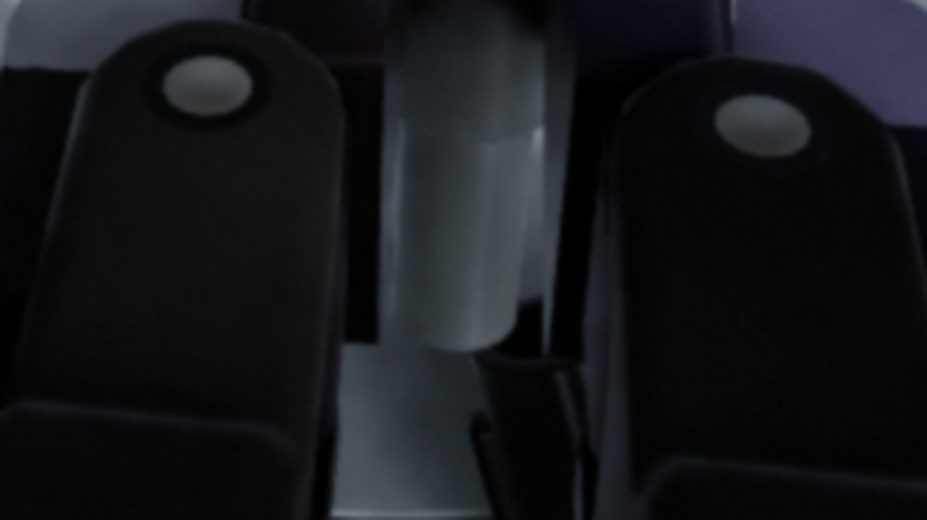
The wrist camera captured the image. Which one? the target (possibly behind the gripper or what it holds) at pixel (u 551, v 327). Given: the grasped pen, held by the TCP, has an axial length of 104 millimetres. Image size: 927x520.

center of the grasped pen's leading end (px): [453, 310]
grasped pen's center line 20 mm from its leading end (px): [471, 67]
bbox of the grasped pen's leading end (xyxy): [391, 272, 516, 350]
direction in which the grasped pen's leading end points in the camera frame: [0.02, 0.85, 0.52]
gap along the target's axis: 5.5 mm
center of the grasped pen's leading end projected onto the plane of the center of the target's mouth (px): [472, 380]
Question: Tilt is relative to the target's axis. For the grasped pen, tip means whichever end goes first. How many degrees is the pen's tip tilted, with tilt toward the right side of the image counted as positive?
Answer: -16°
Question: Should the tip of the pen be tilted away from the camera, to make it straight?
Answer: No
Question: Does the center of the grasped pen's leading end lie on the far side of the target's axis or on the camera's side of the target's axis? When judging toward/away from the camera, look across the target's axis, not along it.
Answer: camera's side
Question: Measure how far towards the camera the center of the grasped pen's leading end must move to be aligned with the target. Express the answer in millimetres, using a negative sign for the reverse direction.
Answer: -5.3
